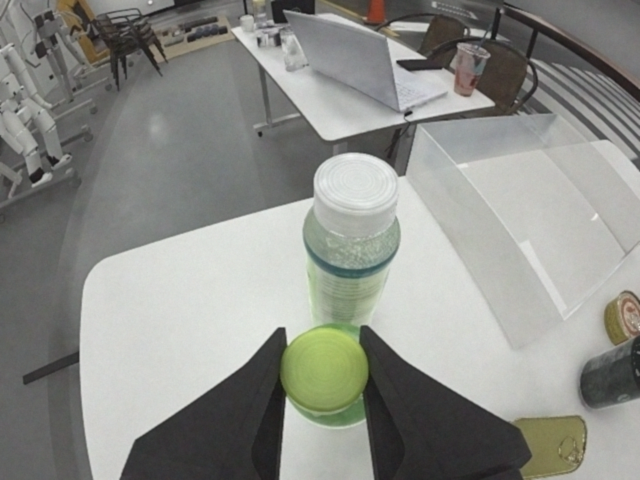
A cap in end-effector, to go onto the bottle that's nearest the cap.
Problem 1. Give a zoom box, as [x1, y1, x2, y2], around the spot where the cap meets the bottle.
[200, 280, 390, 470]
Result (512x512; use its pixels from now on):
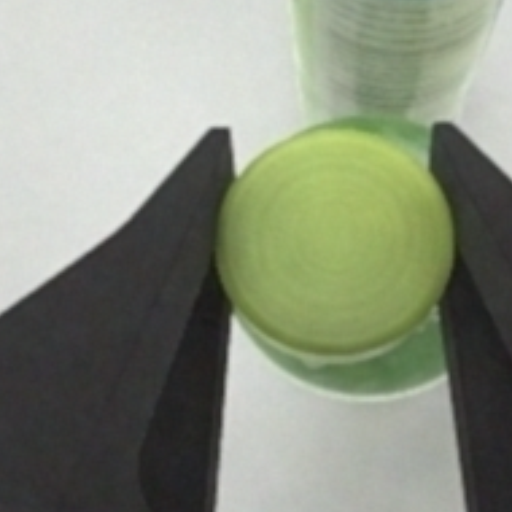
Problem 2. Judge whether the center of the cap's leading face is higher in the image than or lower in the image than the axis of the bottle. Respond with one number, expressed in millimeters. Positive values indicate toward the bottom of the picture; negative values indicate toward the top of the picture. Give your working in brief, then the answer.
Bottom at [335, 254], bottle at [374, 210]
Gap along the axis ≈ 14.7 mm
Pushed straight on, it lands at [335, 268]
Its miss has a component of 57.7 px toward the bottom of the picture
Scale that way ≈ 6.23 px/mm
Offset = 57.7 / 6.23 = 9.3 mm
=> 9.3
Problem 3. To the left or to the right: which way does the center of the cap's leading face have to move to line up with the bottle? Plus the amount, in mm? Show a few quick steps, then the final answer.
Bottom at [335, 254], bottle at [374, 210]
Gap along the axis ≈ 14.7 mm
Pushed straight on, it lands at [335, 268]
Its miss has a component of 39.9 px to the left
Scale that way ≈ 6.52 px/mm
Offset = 39.9 / 6.52 = 6.1 mm
=> Right, 6.1 mm
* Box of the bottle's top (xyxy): [291, 132, 455, 289]
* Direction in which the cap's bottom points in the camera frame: [0.02, 0.60, 0.80]
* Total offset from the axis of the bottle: 11.1 mm
